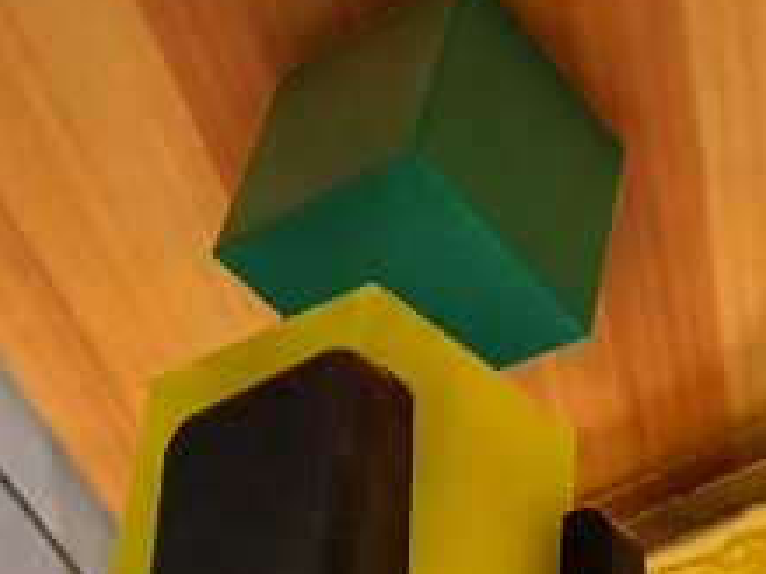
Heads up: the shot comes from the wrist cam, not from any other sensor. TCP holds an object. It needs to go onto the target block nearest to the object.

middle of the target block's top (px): [400, 298]
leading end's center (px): [365, 403]
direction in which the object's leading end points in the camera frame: [0.07, -0.89, 0.45]
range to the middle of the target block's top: 15.4 cm
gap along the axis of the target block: 17.5 mm
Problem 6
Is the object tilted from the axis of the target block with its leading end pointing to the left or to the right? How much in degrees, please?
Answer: 7.5° left
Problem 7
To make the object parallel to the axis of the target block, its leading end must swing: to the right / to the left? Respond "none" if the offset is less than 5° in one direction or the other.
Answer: right
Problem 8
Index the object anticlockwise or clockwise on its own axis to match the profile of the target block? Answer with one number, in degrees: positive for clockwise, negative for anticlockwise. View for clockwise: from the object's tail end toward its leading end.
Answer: -1.0
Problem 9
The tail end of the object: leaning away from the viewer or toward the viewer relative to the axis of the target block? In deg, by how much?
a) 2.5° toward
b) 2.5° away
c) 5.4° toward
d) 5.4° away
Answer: d
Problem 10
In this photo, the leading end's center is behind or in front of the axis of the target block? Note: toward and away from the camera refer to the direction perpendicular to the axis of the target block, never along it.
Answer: in front
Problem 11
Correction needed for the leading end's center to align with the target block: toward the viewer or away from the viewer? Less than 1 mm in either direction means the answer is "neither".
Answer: away
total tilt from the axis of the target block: 9.2°
